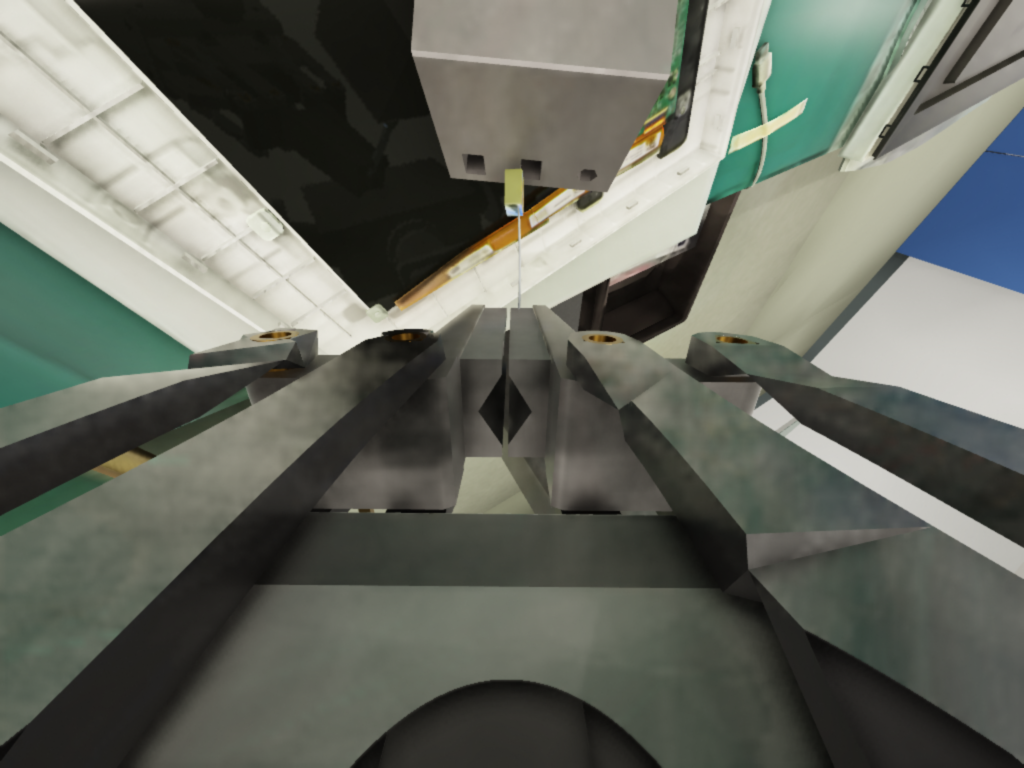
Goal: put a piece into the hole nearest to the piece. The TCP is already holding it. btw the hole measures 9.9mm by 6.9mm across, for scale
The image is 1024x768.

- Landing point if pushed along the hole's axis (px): x=515, y=168
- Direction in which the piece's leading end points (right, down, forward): [0.01, -1.00, -0.05]

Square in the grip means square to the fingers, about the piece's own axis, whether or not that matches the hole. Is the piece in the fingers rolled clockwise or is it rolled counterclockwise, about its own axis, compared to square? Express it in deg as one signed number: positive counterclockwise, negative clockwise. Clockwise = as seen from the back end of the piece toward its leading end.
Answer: 6.1
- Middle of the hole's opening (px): x=530, y=170
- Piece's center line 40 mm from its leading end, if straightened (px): x=504, y=297
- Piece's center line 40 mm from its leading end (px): x=513, y=297
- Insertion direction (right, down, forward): [0.09, -1.00, -0.04]
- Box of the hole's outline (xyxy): [520, 159, 542, 180]
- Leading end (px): x=514, y=175

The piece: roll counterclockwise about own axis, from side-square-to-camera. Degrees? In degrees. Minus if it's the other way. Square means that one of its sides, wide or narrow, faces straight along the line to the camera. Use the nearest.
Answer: 5.8
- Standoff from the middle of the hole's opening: 2.3 mm

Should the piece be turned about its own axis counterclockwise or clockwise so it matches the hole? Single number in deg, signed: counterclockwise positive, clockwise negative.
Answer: -6.1

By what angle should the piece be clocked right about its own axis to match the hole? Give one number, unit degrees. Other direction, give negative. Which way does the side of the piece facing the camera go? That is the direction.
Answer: 6.1
